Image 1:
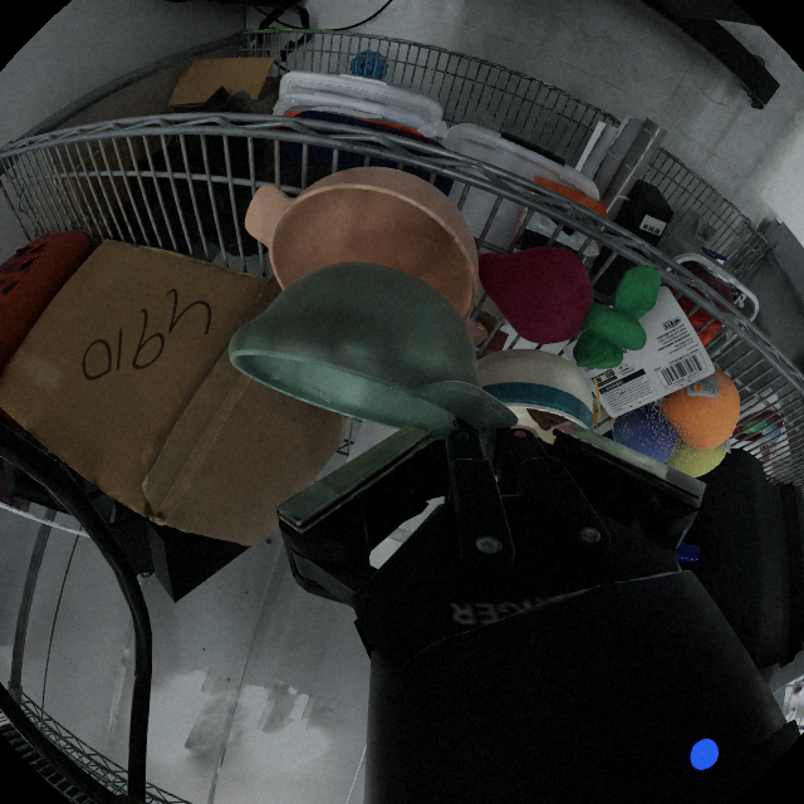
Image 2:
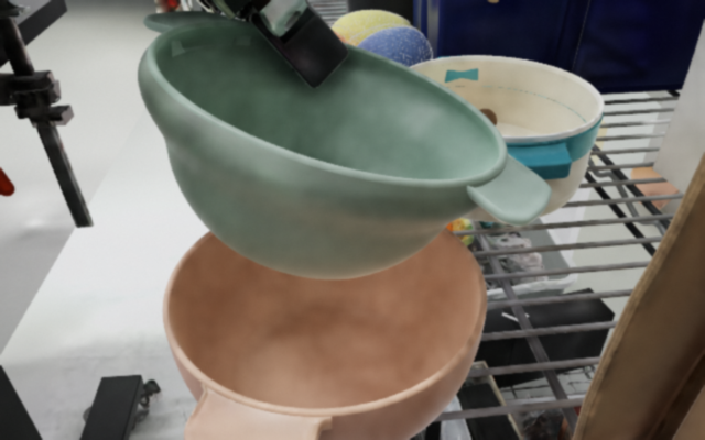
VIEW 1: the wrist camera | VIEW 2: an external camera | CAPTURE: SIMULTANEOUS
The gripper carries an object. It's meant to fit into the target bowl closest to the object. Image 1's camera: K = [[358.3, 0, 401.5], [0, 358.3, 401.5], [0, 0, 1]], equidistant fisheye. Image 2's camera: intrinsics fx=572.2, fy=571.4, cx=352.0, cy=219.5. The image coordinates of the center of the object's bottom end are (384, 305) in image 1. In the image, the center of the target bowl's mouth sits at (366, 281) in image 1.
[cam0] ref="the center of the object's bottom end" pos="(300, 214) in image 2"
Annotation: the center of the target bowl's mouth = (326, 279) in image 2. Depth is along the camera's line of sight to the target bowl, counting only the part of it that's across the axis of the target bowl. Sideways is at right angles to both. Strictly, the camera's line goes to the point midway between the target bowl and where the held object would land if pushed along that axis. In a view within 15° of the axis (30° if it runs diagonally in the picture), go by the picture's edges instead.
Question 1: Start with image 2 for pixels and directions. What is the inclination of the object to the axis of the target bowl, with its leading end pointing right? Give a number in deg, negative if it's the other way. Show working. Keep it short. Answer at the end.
Leading end at (300, 214)
50 mm back along its center line: (337, 90)
If it were straight, that would be at (291, 88)
The difference has a component of 45.6 px right
At about 3.05 px/mm, that's 45.6 / 3.05 = 15.0 mm
Its rear end leans asin(15.0 / 50) = 17° that way, so its leading end points left
Final answer: -17
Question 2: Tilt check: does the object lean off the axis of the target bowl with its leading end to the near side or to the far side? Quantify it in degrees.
2° to the near side
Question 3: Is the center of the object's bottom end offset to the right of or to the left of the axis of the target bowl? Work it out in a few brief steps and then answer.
Leading end at (300, 214), target bowl at (326, 279)
Gap along the axis ≈ 20.1 mm
Pushed straight in, it lands at (303, 255)
Its miss has a component of 21.4 px left
Scale that way ≈ 2.6 px/mm
Offset = 21.4 / 2.6 = 8.2 mm
Final answer: Left
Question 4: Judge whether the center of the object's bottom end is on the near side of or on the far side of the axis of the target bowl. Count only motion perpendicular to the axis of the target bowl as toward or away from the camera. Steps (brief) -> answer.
Image 2: leading end at (300, 214), target bowl at (326, 279)
Image 1: leading end at (384, 305), target bowl at (366, 281)
Let g be the gap along the axis, d the offset away from image 2's camera, and s the offset to the right in image 2
s ≈ -8.2 mm
In image 2 it looks 24.9 mm out along the axis: 0.75 g + 0.66 d + 0.02 s = 24.9
In image 1 it looks 13.3 mm across the axis (right is positive): 0.98 d + 0.18 s = 13.3
Solving: g = 20.2 mm, d = 15.1 mm
Final answer: Far side
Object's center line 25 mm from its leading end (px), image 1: (369, 351)
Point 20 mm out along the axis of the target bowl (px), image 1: (354, 306)
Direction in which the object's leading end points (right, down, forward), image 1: [0.27, -0.95, 0.18]
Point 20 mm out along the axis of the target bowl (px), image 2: (324, 237)
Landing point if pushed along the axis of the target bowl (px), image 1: (395, 279)
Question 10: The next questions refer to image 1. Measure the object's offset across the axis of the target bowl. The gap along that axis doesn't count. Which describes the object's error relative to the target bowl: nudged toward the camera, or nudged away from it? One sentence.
It's nudged toward the camera.
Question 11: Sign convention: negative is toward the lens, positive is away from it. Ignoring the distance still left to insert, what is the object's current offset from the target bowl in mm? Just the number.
-10.2
